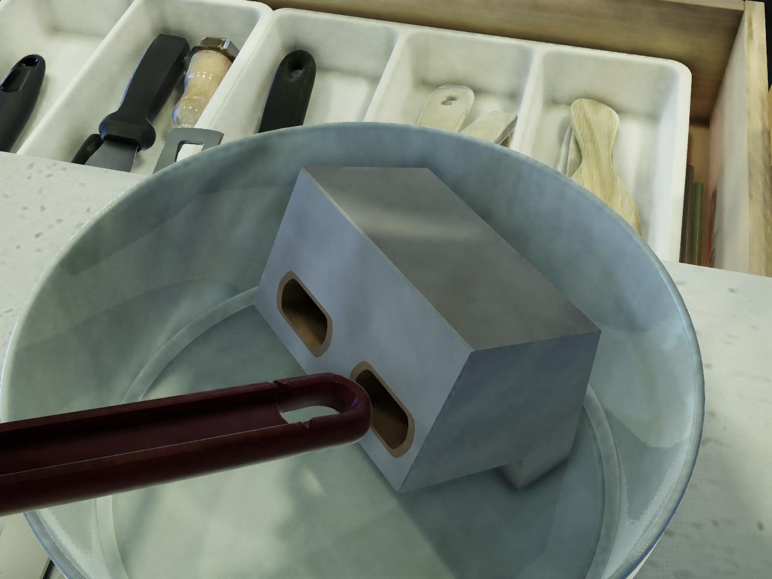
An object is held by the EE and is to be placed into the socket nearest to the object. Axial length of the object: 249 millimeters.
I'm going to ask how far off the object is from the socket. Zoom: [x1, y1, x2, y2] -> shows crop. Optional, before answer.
[90, 209, 460, 579]
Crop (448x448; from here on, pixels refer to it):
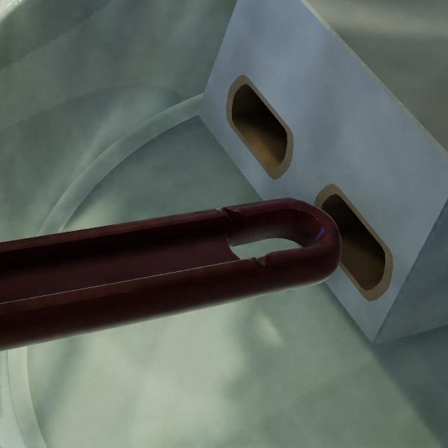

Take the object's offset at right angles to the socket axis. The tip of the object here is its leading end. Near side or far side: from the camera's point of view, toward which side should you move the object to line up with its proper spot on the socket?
Far side

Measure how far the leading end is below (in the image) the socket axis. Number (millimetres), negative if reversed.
-2

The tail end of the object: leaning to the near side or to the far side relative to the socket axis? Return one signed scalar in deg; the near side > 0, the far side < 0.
-1

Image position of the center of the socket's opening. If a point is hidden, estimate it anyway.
(350, 241)

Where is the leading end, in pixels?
(332, 234)

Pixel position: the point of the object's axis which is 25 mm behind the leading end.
(228, 253)

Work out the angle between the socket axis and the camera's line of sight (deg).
51

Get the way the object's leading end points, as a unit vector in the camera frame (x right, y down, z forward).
[0.77, -0.07, 0.63]

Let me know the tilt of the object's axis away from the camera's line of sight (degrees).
53

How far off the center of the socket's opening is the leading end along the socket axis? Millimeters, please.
8 mm

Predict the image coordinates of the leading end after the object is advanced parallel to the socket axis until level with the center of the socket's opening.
(362, 228)

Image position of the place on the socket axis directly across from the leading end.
(321, 247)
